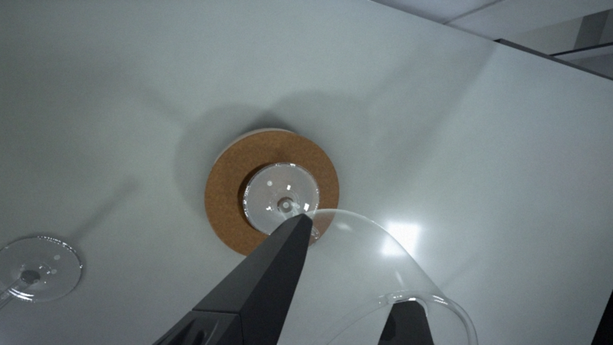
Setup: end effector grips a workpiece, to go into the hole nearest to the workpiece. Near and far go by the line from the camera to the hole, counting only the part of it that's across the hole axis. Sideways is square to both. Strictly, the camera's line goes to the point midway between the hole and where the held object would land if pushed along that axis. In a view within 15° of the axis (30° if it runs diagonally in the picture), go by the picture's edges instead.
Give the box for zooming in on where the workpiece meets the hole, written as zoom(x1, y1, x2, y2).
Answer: zoom(150, 55, 440, 345)
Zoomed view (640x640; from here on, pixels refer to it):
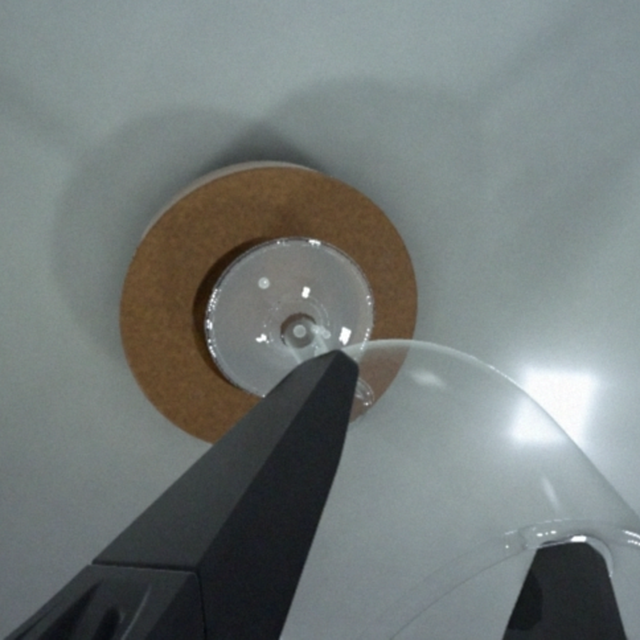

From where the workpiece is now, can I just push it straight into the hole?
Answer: Not yet. Move the workpiece 3.9 mm to the left and 3.0 mm away from the viewer. Then slide it straight in.
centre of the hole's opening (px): (278, 317)
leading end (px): (292, 319)
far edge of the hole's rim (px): (312, 385)
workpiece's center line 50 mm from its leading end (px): (326, 383)
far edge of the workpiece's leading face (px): (326, 388)
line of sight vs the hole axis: 20°
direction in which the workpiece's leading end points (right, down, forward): [-0.26, -0.22, 0.94]
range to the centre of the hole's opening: 20.9 cm
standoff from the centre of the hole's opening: 16.2 mm
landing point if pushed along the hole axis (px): (284, 305)
